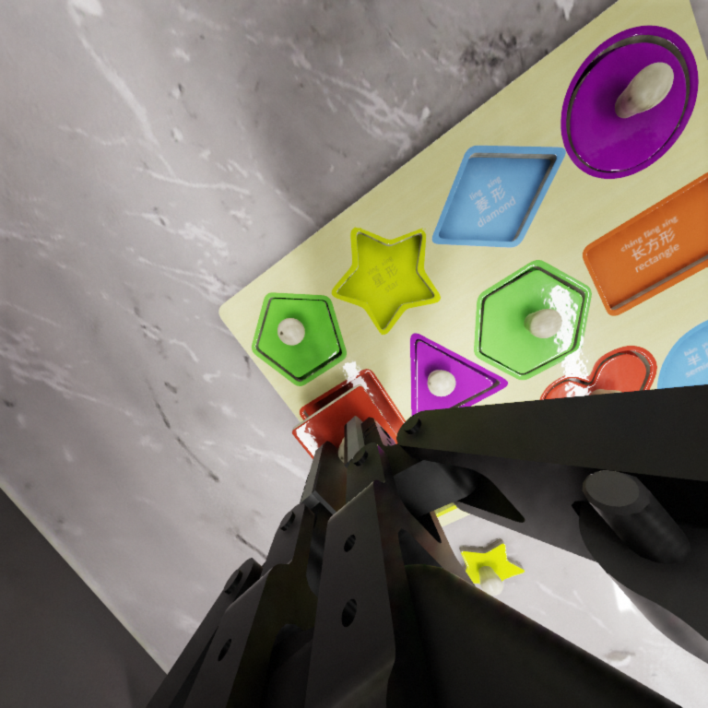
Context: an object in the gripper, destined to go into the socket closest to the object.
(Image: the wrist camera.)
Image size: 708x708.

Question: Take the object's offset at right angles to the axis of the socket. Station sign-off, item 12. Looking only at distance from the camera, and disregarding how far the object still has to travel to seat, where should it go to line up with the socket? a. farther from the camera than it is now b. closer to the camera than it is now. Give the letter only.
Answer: b

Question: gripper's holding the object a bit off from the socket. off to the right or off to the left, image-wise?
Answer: to the left

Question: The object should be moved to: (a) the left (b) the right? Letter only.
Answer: b

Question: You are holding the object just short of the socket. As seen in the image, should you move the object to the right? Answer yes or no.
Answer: Yes

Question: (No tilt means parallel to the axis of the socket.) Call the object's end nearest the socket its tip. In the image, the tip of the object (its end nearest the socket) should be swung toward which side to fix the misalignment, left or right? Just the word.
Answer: right

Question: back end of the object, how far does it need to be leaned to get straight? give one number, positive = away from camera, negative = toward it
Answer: +3°

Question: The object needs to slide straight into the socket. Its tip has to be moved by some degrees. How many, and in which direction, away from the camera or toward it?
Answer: 3 degrees, toward the camera.
